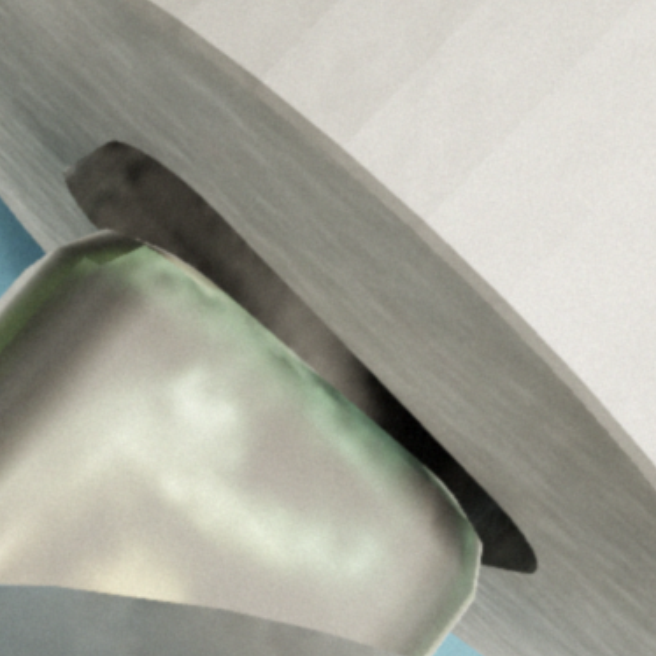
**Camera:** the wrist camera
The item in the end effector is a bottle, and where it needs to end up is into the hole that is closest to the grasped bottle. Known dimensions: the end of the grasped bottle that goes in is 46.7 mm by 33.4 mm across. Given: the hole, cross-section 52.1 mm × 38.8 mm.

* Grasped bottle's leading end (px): (272, 386)
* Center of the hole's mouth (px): (288, 362)
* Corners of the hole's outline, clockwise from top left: (49, 178), (134, 125), (575, 584), (408, 549)
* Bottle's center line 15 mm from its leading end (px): (166, 518)
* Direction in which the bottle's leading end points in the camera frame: [0.63, -0.76, 0.17]
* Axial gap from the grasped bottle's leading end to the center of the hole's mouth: 3.4 mm
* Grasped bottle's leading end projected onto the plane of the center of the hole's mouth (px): (298, 359)
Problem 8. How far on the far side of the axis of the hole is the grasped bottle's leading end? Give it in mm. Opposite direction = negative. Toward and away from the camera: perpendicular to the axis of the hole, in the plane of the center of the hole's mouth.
-3.8
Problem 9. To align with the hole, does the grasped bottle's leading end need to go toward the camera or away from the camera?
Away
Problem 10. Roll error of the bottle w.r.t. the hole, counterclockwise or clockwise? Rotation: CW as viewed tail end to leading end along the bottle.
Counterclockwise
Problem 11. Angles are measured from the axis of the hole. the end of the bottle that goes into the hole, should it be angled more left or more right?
right
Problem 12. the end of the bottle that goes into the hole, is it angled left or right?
left
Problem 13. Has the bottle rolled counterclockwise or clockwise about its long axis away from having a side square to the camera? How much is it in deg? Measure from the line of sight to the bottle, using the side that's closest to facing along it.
10 deg clockwise
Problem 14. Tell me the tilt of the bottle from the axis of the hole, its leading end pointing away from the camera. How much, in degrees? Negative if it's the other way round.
1
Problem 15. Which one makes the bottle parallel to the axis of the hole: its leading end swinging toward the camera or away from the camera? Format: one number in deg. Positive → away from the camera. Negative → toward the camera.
-1
